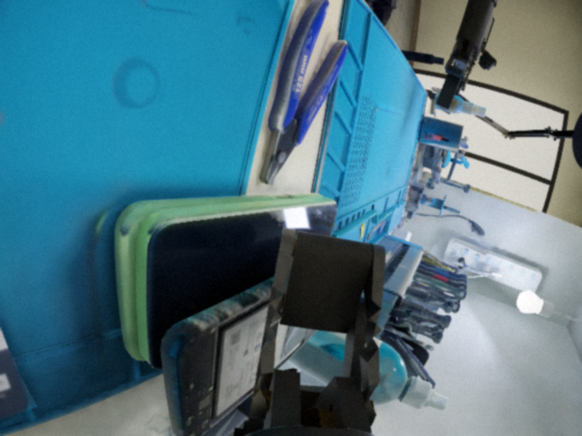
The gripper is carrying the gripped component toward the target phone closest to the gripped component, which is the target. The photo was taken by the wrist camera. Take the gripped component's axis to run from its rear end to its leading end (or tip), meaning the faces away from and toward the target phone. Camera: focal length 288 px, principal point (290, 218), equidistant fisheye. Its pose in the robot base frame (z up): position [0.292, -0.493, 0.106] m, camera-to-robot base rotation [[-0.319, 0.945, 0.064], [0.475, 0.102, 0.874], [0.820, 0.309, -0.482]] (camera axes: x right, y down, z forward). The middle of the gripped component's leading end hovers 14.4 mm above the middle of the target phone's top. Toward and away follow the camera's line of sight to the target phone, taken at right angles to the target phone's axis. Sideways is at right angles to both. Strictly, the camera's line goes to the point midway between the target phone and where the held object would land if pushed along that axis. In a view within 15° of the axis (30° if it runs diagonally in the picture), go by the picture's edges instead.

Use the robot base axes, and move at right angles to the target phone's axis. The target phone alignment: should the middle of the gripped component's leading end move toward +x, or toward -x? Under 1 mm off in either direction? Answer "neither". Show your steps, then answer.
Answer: Move toward the bottom of the picture ≈ -26.2 mm, along [0.93, -0.37, 0.00]
Move away from the viewer ≈ -12.6 mm, along [0.37, 0.93, 0.00]
x: -26.2 × 0.93 + -12.6 × 0.37 = -29.0 mm
Answer: -x

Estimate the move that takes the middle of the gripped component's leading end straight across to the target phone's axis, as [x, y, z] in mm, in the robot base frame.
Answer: [-29.0, -2.1, 0.0]

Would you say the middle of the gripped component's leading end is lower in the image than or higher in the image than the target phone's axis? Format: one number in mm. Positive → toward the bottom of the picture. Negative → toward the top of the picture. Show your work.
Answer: Leading end at (277, 321), target phone at (270, 268)
Gap along the axis ≈ 14.4 mm
Pushed straight on, it lands at (258, 310)
Its miss has a component of 42.7 px toward the bottom of the picture
Scale that way ≈ 1.63 px/mm
Offset = 42.7 / 1.63 = 26.2 mm
Answer: 26.2

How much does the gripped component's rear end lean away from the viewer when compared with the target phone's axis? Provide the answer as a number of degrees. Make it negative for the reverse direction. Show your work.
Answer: If it were straight, the gripped component would be seen about 68° from end-on
It's seen about 69° from end-on
Its rear end leans 69 - 68 = 1° away from the viewer, so its leading end points toward the viewer
Answer: 1

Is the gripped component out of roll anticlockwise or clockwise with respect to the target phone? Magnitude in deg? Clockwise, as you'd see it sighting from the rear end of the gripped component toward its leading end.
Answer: 1° anticlockwise

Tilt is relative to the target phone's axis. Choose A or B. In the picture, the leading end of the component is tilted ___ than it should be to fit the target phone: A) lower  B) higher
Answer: A

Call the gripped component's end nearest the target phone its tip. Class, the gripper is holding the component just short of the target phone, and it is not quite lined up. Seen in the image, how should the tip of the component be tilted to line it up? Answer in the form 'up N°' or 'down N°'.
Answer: up 2°

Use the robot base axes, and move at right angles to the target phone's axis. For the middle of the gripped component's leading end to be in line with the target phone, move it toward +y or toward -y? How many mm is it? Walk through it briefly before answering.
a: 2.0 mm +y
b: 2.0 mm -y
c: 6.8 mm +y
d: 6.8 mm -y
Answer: Move toward the bottom of the picture ≈ -26.2 mm, along [0.93, -0.37, 0.00]
Move away from the viewer ≈ -12.6 mm, along [0.37, 0.93, 0.00]
y: -26.2 × -0.37 + -12.6 × 0.93 = -2.0 mm
Answer: b

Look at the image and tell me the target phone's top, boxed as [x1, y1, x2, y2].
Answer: [151, 202, 337, 369]

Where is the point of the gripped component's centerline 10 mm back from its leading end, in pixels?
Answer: (291, 328)

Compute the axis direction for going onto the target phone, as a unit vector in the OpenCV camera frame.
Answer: [-0.82, -0.31, 0.48]

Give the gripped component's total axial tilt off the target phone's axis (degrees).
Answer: 3
